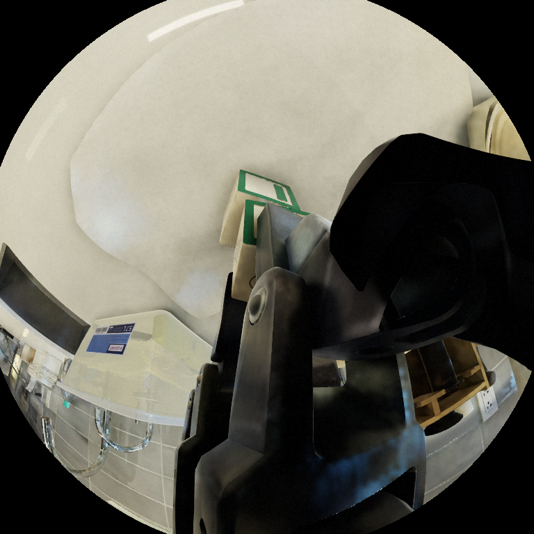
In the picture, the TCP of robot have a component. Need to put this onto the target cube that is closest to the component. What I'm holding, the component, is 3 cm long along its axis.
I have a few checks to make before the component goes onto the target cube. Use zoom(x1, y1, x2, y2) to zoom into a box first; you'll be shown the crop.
zoom(160, 110, 360, 310)
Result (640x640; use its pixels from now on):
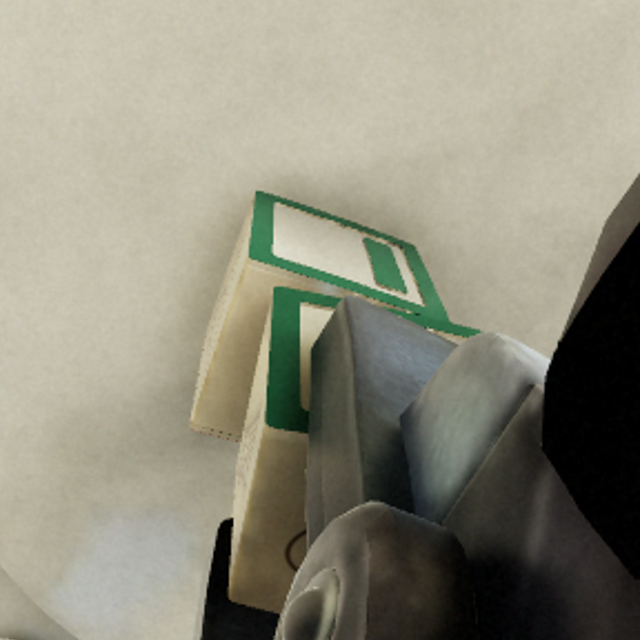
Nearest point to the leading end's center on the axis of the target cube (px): (315,390)
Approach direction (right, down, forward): [-0.09, -0.72, 0.69]
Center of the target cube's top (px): (314,378)
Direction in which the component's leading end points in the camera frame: [-0.06, -0.70, 0.72]

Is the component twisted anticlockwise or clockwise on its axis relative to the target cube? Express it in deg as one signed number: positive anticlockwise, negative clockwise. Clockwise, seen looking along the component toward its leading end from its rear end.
8
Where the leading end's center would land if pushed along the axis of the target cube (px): (354,387)

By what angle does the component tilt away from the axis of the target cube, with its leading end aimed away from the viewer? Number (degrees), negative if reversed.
2
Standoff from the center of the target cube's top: 2.8 mm

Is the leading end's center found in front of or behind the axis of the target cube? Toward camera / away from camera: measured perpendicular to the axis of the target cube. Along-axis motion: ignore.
Behind
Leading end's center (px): (356,398)
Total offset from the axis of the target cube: 6.0 mm
